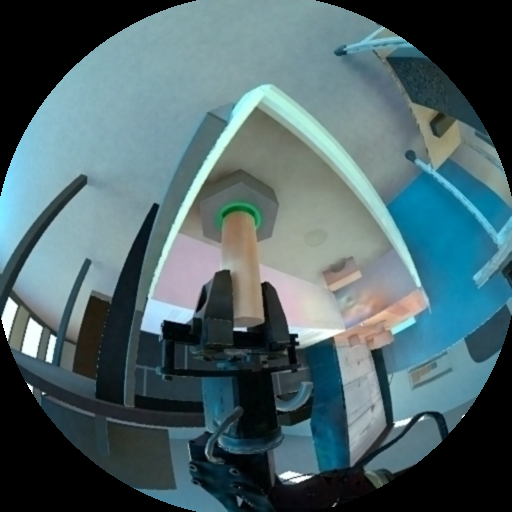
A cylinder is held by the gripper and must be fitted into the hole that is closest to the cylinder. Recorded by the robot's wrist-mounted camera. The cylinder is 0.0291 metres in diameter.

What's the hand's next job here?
Tilt the cylinder's tail end 6° nearer to the camera, pivoting on its leading end. Then push it straight in.
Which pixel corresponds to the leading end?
[238, 223]
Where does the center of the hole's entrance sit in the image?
[238, 221]
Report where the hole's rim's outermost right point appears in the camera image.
[257, 220]
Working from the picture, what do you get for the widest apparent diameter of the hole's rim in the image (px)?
38
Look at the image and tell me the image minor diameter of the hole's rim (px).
29
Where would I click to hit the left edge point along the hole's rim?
[220, 222]
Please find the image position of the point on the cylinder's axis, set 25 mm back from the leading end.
[239, 244]
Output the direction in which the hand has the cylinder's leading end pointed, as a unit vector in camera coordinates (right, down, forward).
[-0.07, -0.82, 0.57]
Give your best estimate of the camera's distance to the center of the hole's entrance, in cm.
16.8 cm
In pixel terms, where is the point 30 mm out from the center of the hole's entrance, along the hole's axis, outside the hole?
[240, 244]
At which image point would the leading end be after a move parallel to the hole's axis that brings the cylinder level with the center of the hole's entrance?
[238, 220]
